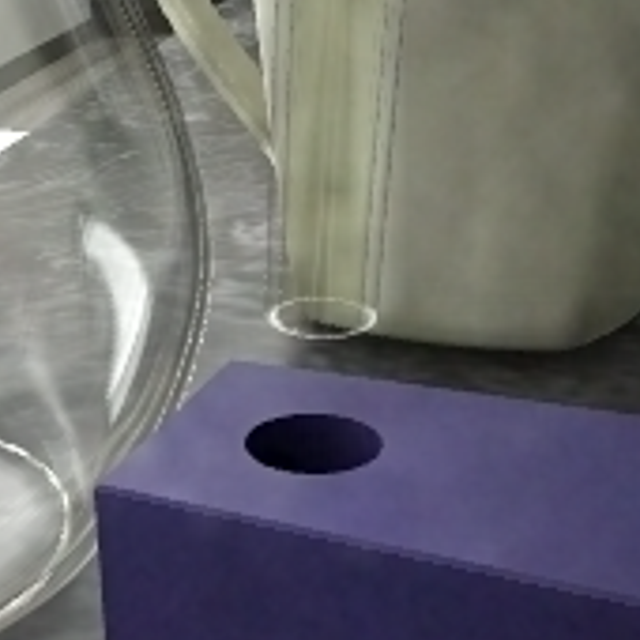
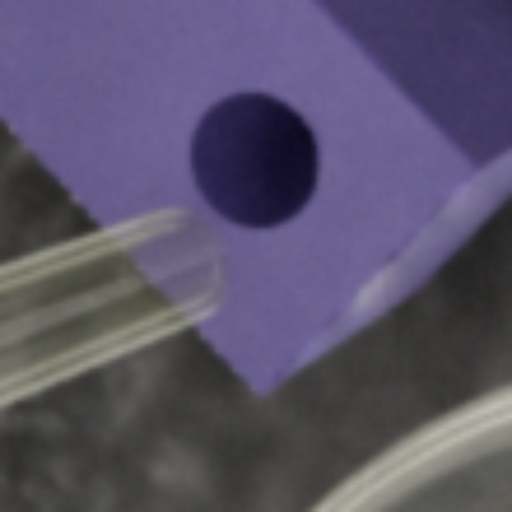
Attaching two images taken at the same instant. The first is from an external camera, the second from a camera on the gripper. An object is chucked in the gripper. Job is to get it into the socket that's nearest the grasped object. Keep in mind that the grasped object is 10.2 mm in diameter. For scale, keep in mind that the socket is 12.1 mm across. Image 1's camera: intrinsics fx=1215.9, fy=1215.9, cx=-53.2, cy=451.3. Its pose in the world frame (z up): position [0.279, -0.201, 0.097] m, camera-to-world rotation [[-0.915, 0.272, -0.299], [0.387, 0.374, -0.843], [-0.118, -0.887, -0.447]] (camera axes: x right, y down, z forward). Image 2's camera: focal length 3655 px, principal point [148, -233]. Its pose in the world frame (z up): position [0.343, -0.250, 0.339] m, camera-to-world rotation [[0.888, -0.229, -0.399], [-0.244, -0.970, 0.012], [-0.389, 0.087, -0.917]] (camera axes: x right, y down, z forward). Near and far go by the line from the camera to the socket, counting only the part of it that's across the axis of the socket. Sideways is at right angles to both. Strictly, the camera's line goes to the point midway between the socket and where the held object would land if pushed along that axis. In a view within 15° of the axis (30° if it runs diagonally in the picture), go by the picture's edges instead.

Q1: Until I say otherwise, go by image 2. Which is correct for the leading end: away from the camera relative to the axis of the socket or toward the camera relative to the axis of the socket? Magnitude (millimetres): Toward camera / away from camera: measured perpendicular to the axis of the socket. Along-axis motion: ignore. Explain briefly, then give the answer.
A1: Image 2: leading end at [176, 266], socket at [254, 160]
Image 1: leading end at [319, 317], socket at [312, 442]
Let g be the gap along the axis, d the offset away from image 2's camera, and s the offset downward in image 2
s ≈ 4.9 mm
In image 2 it looks 10.1 mm out along the axis: 0.41 g + 0.91 d - 0.02 s = 10.1
In image 1 it looks 11.8 mm out along the axis: 0.89 g + 0.37 d + 0.27 s = 11.8
Solving: g = 8.8 mm, d = 7.3 mm
Answer: away, 7.3 mm

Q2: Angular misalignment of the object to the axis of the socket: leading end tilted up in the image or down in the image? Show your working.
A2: Leading end at [176, 266]
20 mm back along its center line: [78, 304]
If it were straight, that would be at [82, 318]
The difference has a component of 13.9 px up in the image
At about 12.4 px/mm, that's 13.9 / 12.4 = 1.1 mm
Its back end leans asin(1.1 / 20) = 3° that way, so its leading end points down in the image
Answer: down

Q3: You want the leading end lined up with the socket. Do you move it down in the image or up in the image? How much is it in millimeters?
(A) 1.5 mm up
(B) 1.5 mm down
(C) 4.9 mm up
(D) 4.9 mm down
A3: C
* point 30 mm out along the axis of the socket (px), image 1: [318, 109]
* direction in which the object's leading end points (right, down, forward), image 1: [0.10, 0.86, 0.50]
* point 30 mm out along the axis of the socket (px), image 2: [118, 229]
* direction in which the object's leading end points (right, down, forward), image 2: [0.40, -0.03, 0.92]
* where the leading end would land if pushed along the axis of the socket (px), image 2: [213, 245]
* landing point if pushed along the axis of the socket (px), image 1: [318, 401]

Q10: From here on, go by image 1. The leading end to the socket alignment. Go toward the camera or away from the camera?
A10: toward

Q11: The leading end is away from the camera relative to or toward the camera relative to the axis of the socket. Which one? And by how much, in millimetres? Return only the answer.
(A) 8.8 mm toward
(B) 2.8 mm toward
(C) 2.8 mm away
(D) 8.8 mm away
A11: D
